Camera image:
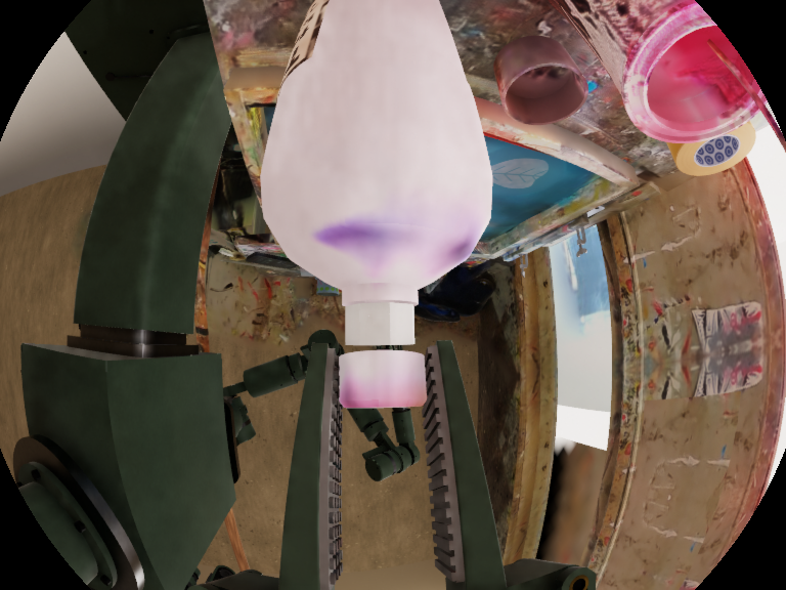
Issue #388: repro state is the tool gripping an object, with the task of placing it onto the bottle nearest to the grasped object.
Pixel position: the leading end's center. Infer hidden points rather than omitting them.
(381, 358)
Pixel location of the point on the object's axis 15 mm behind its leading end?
(383, 404)
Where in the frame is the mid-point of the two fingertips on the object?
(382, 369)
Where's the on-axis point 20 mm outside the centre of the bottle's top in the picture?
(382, 406)
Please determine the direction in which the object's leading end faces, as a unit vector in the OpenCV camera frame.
[-0.03, -0.92, 0.39]
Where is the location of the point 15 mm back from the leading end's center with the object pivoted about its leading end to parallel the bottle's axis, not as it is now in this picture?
(382, 403)
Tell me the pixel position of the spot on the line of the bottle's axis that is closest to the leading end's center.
(381, 358)
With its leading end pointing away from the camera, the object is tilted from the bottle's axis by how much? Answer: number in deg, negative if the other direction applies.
14
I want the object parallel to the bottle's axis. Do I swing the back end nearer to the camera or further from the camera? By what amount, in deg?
Further, 14 deg
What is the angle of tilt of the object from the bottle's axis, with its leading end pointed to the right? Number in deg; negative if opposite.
0
